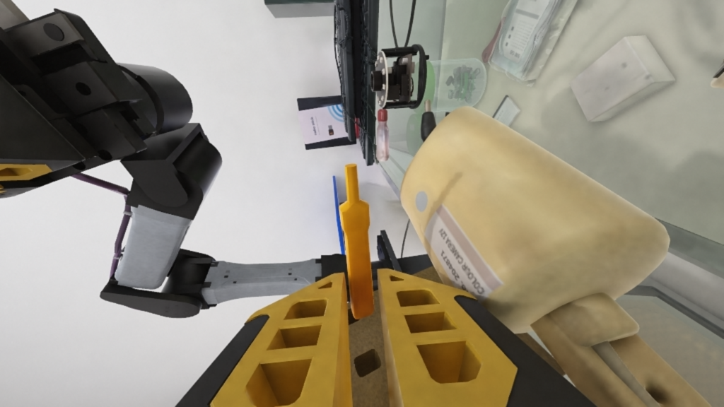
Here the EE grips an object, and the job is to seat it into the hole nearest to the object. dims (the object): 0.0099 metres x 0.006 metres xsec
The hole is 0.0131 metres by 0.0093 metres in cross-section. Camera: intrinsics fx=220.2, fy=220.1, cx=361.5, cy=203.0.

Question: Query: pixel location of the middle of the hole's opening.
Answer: (367, 362)
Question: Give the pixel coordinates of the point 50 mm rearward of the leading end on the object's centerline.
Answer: (354, 219)
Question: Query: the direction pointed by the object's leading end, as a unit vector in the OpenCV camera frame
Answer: [0.06, 0.86, 0.50]
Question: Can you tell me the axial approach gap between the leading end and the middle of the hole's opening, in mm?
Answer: 34.5 mm
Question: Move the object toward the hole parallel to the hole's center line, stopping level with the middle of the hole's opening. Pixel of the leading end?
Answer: (366, 348)
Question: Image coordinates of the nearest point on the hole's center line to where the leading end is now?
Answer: (364, 326)
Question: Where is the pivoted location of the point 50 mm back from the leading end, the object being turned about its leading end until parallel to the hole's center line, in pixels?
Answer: (355, 224)
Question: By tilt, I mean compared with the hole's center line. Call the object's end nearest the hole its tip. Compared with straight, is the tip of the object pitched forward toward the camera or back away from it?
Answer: The tip is pitched forward toward the camera.
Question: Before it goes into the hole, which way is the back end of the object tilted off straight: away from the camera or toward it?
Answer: The back end is tilted 3° away from the camera.
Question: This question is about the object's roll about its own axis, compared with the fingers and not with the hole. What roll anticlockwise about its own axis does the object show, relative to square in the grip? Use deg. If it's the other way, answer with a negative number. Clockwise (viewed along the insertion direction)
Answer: 14
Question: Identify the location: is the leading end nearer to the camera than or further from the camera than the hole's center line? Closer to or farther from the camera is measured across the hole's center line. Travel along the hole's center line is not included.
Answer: Further
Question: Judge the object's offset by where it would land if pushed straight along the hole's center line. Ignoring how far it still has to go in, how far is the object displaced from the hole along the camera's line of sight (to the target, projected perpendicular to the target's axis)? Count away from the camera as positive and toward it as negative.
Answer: +6.4 mm
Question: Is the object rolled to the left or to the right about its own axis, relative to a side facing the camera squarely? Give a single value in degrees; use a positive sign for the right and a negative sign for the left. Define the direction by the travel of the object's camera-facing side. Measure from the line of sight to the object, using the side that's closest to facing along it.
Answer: 13
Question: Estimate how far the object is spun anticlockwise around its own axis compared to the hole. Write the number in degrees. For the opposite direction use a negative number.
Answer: -7
